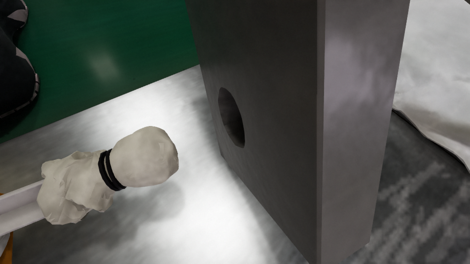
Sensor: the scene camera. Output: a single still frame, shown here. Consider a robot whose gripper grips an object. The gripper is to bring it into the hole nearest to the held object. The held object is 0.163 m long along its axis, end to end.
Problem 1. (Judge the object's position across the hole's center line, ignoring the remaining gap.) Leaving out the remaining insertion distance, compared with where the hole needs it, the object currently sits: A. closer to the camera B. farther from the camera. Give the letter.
A
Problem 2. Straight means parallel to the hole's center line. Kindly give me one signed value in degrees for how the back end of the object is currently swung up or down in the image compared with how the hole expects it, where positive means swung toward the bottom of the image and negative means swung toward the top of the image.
+3°
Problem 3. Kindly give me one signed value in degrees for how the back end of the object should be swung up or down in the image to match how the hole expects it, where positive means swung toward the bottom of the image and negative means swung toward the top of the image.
-3°
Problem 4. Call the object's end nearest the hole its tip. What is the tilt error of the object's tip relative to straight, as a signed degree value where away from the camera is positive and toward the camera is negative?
-7°
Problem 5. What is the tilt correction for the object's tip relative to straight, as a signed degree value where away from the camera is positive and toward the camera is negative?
+7°
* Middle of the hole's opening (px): (230, 118)
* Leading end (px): (175, 147)
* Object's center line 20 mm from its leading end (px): (116, 170)
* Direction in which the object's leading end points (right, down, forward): [0.91, -0.37, 0.19]
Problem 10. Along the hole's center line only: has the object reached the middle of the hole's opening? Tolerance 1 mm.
No
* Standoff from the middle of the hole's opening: 23.4 mm
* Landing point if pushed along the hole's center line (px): (236, 126)
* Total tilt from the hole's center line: 7 degrees
